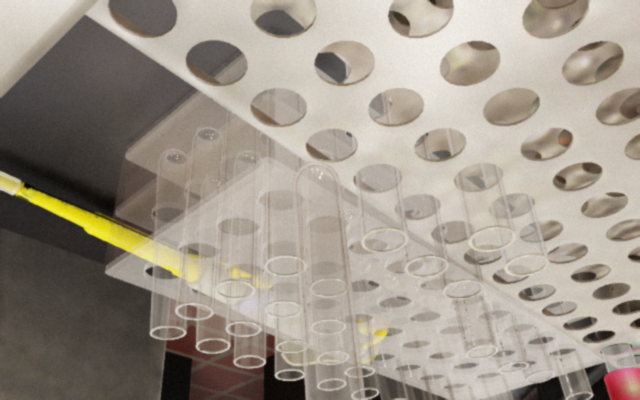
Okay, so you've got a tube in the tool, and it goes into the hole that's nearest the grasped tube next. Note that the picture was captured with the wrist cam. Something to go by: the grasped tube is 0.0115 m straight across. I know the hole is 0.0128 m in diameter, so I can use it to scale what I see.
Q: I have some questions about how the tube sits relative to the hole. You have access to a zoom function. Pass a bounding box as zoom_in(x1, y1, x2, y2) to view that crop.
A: zoom_in(170, 90, 400, 320)
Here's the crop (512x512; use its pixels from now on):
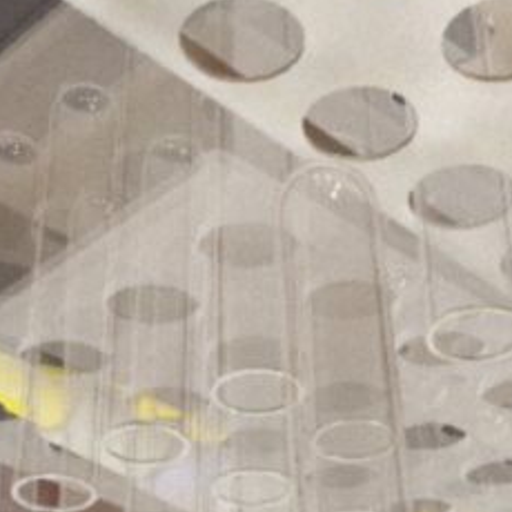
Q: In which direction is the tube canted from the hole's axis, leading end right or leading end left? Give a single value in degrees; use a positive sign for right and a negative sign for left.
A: -2
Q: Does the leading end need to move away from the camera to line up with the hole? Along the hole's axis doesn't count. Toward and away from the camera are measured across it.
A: no
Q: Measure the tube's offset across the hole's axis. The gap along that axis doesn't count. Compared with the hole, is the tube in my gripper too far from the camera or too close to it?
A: It's too far from the camera.
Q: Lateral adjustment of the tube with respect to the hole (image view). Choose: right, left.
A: Right
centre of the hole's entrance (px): [360, 125]
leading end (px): [321, 170]
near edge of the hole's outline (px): [358, 86]
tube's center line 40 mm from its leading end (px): [351, 503]
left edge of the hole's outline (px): [301, 128]
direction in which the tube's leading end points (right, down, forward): [-0.08, -0.81, 0.58]
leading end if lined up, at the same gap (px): [361, 149]
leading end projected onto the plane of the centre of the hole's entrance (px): [320, 146]
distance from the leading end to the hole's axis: 6 mm
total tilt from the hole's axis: 2°
